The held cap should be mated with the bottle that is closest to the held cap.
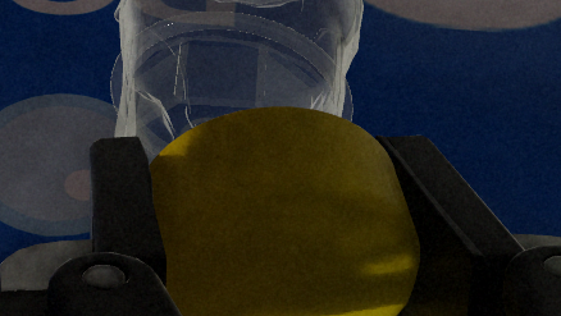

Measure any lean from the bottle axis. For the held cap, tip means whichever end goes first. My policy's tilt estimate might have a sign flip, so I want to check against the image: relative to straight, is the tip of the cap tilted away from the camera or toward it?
The tip is tilted away from the camera.
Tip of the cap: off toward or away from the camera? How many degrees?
Away, 3°
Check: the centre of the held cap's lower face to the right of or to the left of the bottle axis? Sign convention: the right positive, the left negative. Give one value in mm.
+6.9
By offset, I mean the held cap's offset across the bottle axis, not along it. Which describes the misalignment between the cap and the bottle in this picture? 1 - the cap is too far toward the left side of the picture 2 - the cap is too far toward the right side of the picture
2
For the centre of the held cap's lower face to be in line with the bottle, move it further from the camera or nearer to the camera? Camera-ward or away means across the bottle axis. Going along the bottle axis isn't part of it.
Further
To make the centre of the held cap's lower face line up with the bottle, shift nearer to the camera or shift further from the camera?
Further
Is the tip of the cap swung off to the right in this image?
No.
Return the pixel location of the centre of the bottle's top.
(216, 171)
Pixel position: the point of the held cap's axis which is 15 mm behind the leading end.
(284, 285)
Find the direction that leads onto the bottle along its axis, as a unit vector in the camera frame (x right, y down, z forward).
[0.16, -0.69, 0.71]
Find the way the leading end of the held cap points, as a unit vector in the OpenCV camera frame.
[-0.03, -0.65, 0.76]
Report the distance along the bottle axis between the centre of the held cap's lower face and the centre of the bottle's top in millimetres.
5.4 mm
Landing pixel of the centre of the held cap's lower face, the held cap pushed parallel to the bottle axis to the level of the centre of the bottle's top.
(266, 170)
